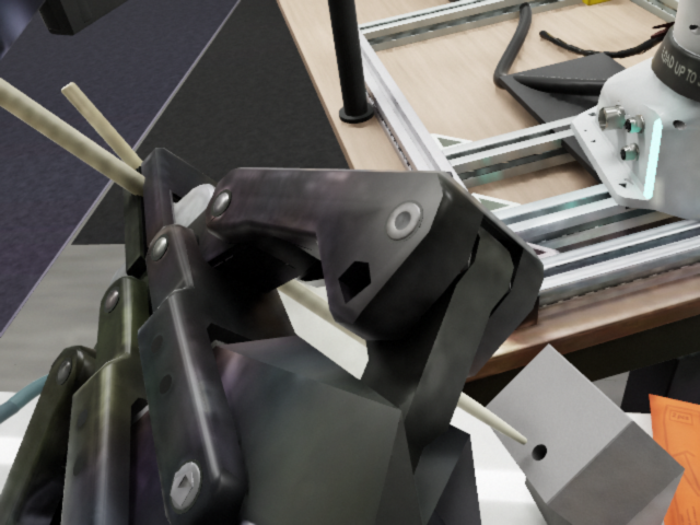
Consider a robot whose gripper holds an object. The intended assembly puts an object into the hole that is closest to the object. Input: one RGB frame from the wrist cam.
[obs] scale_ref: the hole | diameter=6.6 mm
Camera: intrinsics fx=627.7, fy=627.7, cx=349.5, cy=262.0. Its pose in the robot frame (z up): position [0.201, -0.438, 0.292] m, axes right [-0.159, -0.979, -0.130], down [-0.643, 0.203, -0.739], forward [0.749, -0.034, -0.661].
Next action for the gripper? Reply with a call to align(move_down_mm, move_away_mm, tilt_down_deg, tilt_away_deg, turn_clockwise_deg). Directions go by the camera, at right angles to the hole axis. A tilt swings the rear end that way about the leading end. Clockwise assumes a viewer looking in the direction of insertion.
align(-0.3, -3.9, -3, 6, 0)
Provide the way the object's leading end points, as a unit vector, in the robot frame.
[-0.08, -0.60, -0.80]
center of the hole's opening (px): (539, 452)
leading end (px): (524, 441)
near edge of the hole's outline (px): (544, 456)
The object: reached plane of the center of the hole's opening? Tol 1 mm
no
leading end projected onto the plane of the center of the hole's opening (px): (532, 448)
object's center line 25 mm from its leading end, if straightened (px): (483, 408)
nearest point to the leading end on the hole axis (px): (531, 445)
